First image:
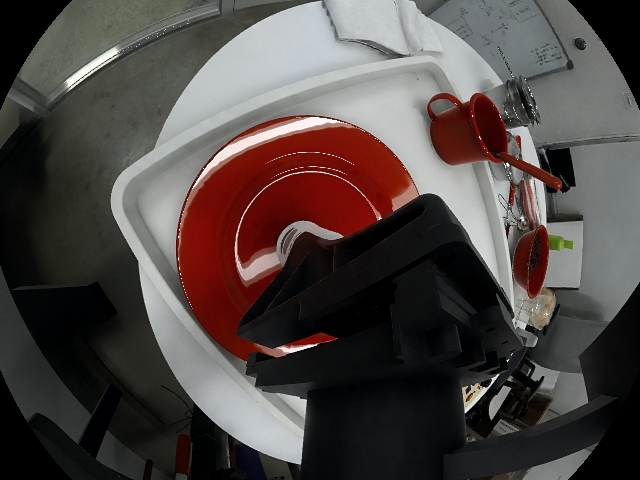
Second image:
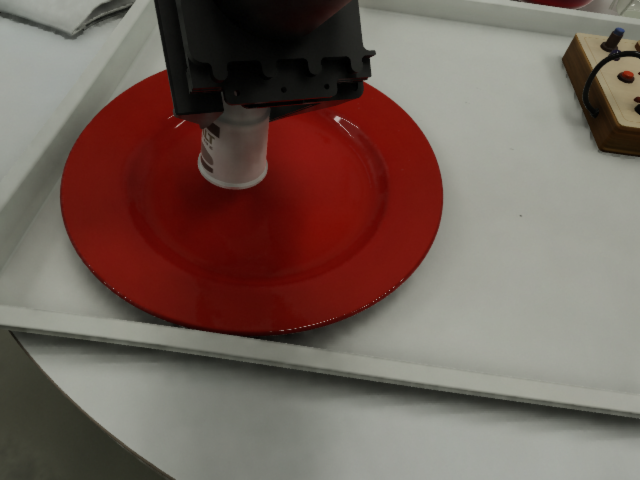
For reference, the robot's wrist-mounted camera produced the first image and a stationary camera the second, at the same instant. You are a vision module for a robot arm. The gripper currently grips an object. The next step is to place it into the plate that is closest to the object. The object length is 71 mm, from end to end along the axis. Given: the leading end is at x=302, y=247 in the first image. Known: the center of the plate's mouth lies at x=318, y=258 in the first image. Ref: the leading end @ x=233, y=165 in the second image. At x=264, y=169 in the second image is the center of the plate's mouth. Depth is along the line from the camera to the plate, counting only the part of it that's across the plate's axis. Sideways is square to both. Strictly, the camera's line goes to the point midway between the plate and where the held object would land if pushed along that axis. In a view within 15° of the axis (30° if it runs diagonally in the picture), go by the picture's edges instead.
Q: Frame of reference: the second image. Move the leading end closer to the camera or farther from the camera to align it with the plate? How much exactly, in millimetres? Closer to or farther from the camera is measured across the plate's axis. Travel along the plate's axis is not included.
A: farther, 4.5 mm

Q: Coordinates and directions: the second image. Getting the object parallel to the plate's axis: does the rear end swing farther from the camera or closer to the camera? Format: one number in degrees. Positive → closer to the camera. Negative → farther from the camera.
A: +1

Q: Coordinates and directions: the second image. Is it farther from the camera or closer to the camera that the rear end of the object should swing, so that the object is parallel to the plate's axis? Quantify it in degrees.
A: closer, 1°

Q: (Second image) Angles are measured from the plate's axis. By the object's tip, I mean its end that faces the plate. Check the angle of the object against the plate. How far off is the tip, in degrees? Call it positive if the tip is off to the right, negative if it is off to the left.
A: -7°

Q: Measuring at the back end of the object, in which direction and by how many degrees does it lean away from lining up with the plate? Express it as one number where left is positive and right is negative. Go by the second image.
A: -7°

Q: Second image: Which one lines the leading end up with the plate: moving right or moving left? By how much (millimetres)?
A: right, 20.8 mm

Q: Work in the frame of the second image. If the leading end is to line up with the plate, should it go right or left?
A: right
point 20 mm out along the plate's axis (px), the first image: x=326, y=262
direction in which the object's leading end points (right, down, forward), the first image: [-0.42, -0.15, 0.89]
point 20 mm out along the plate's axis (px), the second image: x=264, y=147
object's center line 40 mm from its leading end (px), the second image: x=236, y=115
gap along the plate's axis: 8.8 mm
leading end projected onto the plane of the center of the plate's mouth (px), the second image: x=234, y=174
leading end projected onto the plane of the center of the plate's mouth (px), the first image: x=299, y=246

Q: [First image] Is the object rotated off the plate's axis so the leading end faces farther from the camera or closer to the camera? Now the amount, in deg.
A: closer, 7°

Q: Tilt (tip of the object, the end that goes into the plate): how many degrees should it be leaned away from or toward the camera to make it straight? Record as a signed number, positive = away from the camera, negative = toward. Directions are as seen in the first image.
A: 7°
